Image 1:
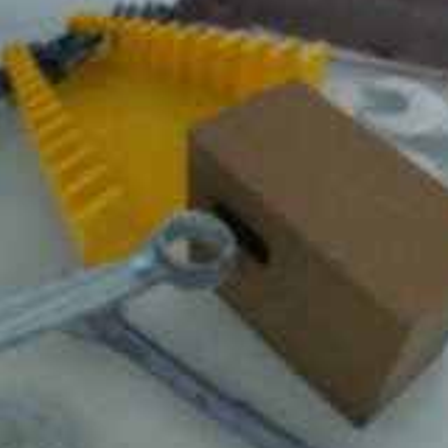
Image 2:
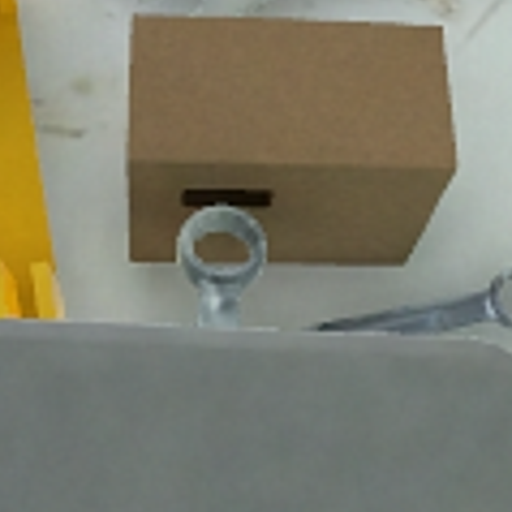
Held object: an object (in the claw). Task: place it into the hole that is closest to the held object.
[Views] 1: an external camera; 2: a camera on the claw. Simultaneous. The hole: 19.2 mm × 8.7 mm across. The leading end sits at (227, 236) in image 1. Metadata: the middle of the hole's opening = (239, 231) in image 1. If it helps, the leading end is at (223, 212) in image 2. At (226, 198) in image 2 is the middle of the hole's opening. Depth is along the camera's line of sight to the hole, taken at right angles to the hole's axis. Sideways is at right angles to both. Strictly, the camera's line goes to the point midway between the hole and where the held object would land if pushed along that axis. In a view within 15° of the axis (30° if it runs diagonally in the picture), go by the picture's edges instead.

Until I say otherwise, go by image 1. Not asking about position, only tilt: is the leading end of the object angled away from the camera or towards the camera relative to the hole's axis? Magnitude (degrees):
5 deg away
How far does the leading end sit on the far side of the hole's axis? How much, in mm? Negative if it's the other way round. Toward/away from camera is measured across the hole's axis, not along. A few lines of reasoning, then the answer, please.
Image 1: leading end at (227, 236), hole at (239, 231)
Image 2: leading end at (223, 212), hole at (226, 198)
Let g be the gap along the axis, d the offset away from image 1's camera, and s the offset downward in image 1
s ≈ -0.5 mm
In image 1 it looks 3.0 mm out along the axis: 0.9 g + 0.43 d = 3.0
In image 2 it looks -0.7 mm across the axis (right is positive): -0.56 d + 0.83 s = -0.7
Solving: g = 3.1 mm, d = 0.5 mm
Answer: 0.5
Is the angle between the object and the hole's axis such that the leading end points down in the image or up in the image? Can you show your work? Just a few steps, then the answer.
Leading end at (227, 236)
30 mm back along its center line: (107, 285)
If it were straight, that would be at (113, 304)
The difference has a component of 19.1 px up in the image
At about 5.04 px/mm, that's 19.1 / 5.04 = 3.8 mm
Its rear end leans asin(3.8 / 30) = 7° that way, so its leading end points down in the image
Answer: down
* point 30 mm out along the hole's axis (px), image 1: (127, 298)
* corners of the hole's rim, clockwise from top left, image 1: (213, 193), (270, 247), (267, 270), (213, 217)
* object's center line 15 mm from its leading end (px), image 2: (220, 275)
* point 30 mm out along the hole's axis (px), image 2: (228, 336)
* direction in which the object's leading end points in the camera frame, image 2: [0.03, -0.86, 0.51]
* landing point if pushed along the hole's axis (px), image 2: (223, 199)
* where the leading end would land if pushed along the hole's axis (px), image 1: (237, 230)
